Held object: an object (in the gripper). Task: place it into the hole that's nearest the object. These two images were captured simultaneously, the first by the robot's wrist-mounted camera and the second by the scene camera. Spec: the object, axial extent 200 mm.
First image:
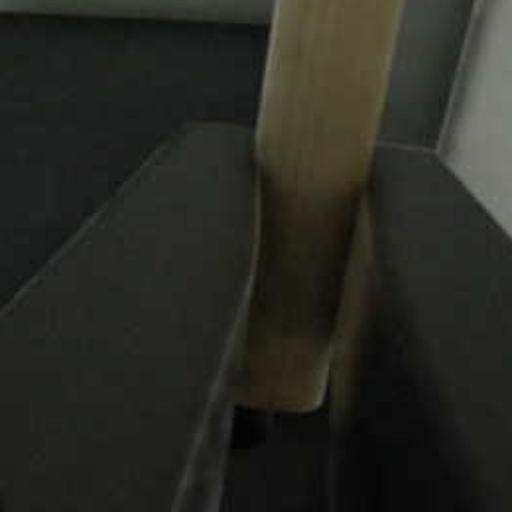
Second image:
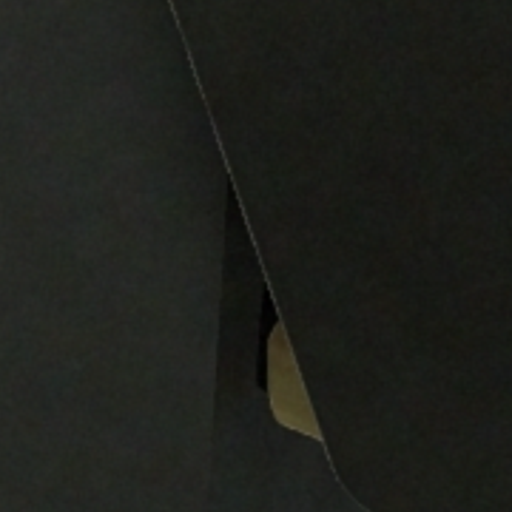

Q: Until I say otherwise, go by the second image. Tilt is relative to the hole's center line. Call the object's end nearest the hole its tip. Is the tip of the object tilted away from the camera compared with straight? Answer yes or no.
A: yes

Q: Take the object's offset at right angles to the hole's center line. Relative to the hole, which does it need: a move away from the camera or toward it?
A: away

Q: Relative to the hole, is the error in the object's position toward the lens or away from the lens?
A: Toward the lens

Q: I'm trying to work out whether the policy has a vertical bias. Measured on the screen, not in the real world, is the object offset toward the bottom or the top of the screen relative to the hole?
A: Bottom

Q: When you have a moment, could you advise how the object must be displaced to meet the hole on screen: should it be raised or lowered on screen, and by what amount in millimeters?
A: Raised, 2.3 mm

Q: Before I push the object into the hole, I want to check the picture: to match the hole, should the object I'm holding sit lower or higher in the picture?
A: higher

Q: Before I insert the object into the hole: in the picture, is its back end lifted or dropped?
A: Lifted
